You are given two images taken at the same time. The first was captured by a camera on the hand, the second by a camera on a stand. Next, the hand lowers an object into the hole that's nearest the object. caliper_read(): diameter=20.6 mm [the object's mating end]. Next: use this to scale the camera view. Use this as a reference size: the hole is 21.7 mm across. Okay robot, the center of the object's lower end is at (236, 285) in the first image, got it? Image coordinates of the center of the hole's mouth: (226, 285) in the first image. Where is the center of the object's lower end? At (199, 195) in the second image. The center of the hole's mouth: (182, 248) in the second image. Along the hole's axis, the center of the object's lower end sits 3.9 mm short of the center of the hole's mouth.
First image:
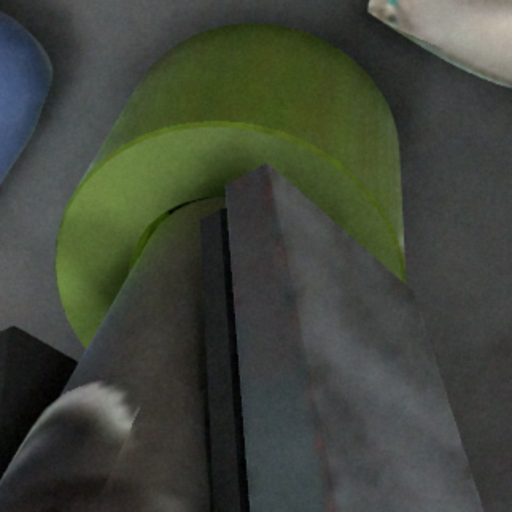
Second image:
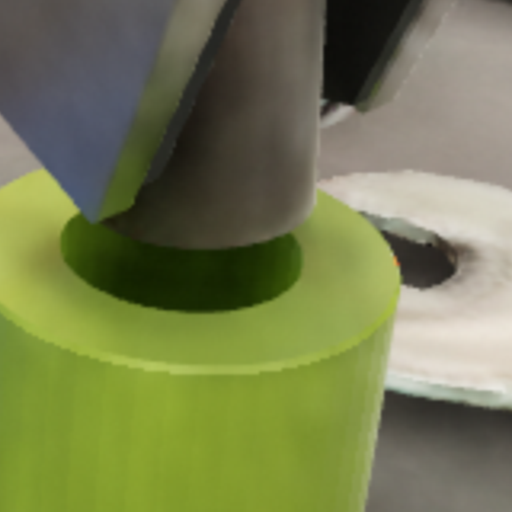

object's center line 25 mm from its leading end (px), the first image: (172, 455)
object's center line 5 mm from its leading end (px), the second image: (200, 143)
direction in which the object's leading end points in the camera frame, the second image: [0.00, 0.90, 0.44]
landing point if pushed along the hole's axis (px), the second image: (195, 233)
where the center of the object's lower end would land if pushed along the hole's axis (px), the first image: (241, 264)
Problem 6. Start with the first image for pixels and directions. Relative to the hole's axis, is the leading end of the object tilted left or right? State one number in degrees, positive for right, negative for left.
5
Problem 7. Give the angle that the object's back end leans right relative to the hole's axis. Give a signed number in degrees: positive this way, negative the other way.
-5
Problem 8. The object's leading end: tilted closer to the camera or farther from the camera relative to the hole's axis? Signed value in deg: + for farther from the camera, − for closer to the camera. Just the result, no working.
1
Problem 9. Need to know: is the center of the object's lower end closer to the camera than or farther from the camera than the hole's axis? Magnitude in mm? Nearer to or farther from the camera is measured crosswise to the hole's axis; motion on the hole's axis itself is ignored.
closer, 3 mm
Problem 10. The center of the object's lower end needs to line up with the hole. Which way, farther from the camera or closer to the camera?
farther
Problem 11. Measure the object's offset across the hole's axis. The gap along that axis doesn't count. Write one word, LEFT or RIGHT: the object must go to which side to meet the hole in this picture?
LEFT
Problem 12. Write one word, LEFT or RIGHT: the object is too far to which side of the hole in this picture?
RIGHT
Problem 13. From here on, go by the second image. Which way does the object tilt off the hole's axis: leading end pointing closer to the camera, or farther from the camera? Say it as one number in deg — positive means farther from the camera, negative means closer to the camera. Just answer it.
-1
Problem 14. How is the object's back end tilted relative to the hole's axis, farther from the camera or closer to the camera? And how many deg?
farther, 1 degree
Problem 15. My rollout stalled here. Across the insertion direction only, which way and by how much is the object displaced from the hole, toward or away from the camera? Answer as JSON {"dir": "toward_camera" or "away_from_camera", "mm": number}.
{"dir": "away_from_camera", "mm": 3}
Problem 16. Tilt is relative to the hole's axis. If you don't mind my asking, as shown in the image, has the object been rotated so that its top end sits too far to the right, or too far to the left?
Its top end sits 4° too far to the left.
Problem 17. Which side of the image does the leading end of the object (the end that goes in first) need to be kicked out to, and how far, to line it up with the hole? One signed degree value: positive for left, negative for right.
4°
